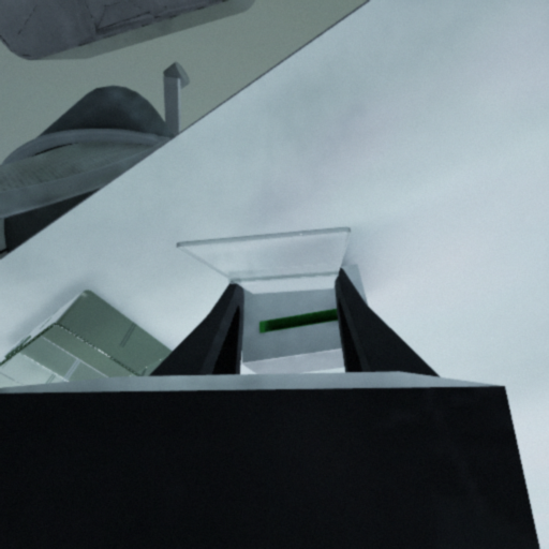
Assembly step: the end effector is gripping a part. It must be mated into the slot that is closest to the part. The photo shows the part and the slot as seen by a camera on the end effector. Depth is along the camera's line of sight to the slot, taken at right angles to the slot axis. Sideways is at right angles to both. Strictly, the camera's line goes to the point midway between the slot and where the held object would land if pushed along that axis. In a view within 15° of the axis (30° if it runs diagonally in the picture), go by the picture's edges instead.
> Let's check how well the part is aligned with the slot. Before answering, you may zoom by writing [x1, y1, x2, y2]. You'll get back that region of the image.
[90, 60, 400, 370]
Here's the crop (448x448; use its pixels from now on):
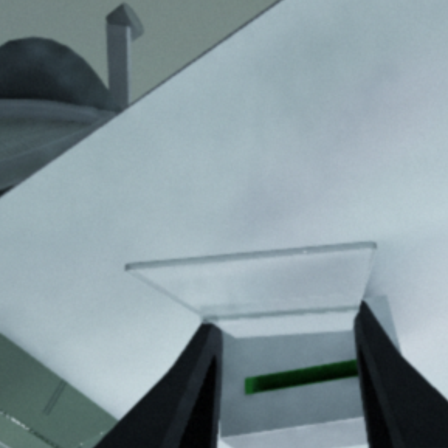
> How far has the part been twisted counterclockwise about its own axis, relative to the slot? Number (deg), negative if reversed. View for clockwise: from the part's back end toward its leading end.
-5
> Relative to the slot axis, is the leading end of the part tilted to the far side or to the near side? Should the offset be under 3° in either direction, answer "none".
far side
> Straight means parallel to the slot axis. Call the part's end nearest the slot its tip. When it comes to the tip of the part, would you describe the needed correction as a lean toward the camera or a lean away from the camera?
Toward
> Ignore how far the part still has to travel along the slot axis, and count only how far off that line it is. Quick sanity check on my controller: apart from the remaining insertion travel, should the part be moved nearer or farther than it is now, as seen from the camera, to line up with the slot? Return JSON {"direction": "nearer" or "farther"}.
{"direction": "nearer"}
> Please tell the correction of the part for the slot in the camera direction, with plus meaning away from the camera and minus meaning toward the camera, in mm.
-11 mm
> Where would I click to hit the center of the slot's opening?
(310, 375)
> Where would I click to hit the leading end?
(292, 332)
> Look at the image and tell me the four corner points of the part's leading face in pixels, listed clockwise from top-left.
(236, 334), (350, 326), (351, 330), (236, 338)
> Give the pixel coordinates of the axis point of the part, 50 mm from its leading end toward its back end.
(279, 311)
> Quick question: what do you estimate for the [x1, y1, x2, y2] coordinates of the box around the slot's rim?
[252, 357, 372, 392]
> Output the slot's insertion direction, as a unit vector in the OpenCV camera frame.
[0.26, 0.48, 0.84]
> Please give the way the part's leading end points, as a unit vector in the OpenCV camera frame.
[0.15, 0.19, 0.97]
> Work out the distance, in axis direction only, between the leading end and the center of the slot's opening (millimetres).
25 mm
